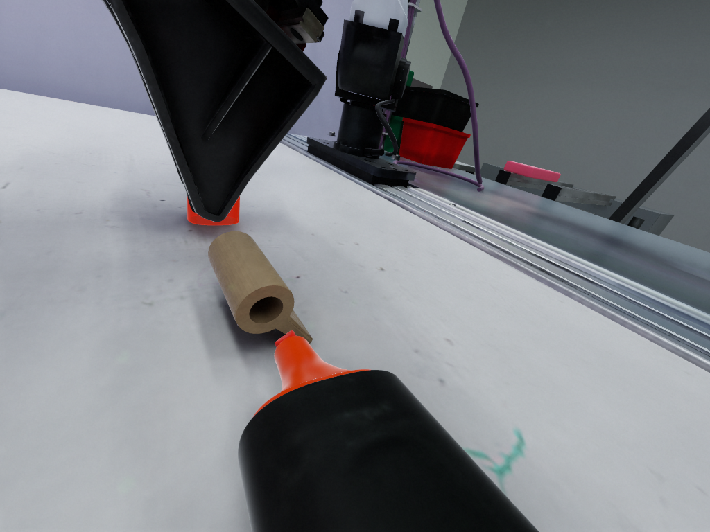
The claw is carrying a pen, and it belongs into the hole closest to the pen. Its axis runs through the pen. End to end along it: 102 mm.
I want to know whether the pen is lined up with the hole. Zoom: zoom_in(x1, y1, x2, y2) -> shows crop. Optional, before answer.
zoom_in(160, 220, 380, 440)
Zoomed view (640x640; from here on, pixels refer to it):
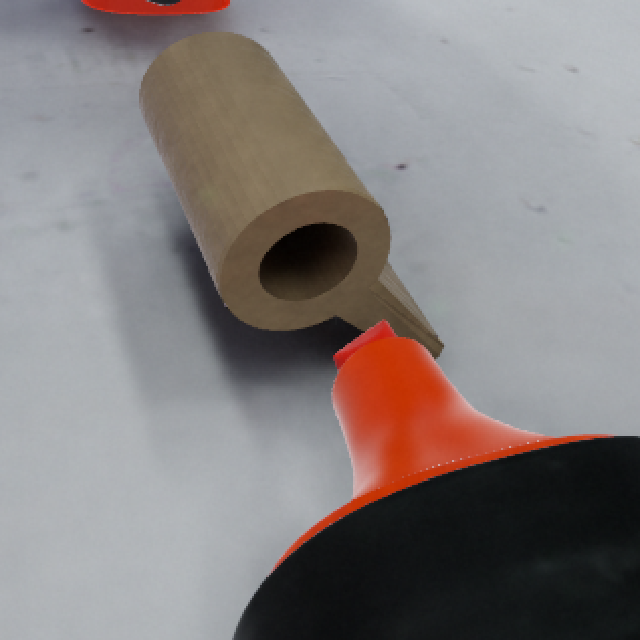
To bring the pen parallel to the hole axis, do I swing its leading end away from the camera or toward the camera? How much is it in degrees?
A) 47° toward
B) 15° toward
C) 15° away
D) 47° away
B
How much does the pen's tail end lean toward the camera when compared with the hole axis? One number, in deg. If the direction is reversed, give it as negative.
15
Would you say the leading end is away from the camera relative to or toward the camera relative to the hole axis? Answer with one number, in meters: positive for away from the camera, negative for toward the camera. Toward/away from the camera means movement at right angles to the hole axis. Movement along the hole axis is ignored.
-0.002
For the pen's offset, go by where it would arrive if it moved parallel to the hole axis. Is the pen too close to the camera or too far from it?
Too close
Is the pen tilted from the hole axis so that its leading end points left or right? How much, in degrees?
1° right
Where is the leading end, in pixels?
(361, 338)
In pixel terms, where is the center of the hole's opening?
(310, 262)
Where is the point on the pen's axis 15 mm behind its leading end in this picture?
(422, 448)
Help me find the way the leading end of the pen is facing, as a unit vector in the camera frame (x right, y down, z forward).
[-0.48, -0.29, 0.83]
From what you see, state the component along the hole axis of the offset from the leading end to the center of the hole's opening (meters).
0.013
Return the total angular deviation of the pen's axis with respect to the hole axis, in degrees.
15
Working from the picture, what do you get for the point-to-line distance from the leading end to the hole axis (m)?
0.002
